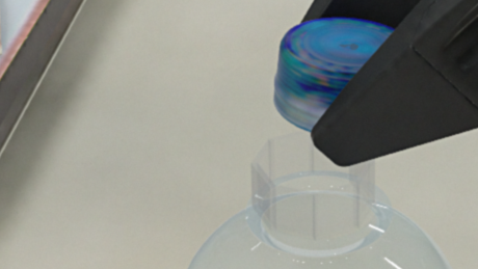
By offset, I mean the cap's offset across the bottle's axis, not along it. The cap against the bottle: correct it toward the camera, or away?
toward the camera
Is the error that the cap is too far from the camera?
Yes
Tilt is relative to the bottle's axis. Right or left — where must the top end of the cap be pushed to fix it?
It must be pushed to the left.
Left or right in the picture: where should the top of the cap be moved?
Left
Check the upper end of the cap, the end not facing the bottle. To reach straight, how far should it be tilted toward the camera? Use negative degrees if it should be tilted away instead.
5°
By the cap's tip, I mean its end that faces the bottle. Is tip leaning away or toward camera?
toward
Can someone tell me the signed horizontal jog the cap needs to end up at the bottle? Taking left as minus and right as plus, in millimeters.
-7.0 mm
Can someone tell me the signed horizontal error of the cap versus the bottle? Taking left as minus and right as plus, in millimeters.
+7.0 mm
